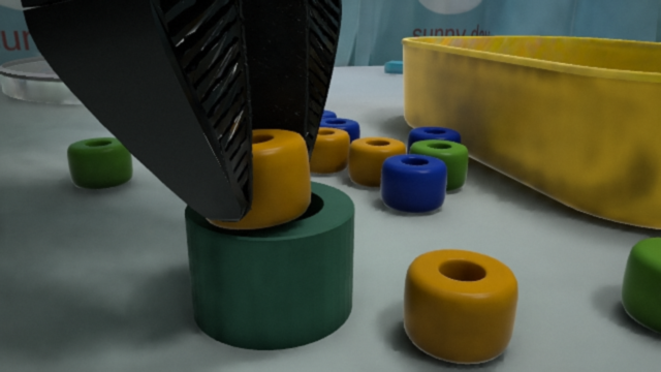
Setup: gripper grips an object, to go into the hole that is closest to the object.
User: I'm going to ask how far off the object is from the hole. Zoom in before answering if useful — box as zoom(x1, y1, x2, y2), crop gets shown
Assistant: zoom(140, 100, 370, 330)
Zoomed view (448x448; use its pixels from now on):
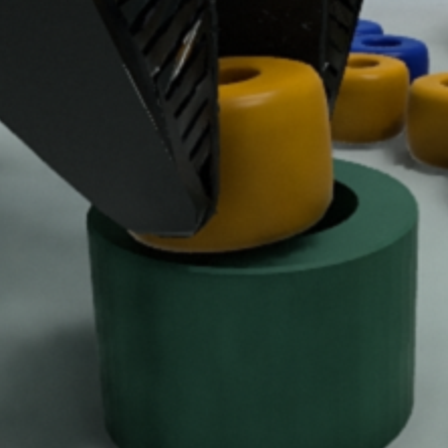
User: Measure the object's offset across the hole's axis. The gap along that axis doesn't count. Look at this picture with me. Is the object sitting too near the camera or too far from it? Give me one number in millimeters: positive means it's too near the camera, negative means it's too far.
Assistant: +9.3 mm
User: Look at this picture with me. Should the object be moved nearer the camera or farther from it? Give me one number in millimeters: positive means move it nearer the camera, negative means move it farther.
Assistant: -9.3 mm
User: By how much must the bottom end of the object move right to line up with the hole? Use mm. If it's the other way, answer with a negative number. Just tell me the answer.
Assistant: 3.5
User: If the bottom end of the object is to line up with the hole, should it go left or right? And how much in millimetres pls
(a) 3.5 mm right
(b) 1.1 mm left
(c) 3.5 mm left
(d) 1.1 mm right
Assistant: a
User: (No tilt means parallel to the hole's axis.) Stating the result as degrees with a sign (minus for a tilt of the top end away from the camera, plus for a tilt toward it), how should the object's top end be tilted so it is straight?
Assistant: +2°
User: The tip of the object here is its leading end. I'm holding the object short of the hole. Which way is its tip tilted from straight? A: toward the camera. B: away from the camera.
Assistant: A
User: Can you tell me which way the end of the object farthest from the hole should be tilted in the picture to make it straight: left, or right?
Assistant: Right
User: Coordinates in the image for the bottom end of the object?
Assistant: (230, 218)
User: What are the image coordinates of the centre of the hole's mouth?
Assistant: (255, 201)
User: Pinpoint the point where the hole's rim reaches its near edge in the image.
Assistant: (257, 242)
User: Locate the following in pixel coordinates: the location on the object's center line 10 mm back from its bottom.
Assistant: (221, 145)
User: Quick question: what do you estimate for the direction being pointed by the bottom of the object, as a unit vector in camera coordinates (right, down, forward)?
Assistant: [0.07, 0.95, 0.30]
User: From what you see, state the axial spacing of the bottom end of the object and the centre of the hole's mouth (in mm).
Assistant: 1.3
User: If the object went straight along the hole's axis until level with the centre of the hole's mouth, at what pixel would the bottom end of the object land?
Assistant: (230, 227)
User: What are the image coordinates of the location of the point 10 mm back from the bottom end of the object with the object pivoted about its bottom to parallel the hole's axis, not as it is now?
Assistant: (227, 145)
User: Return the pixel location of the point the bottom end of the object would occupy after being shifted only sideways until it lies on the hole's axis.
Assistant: (255, 193)
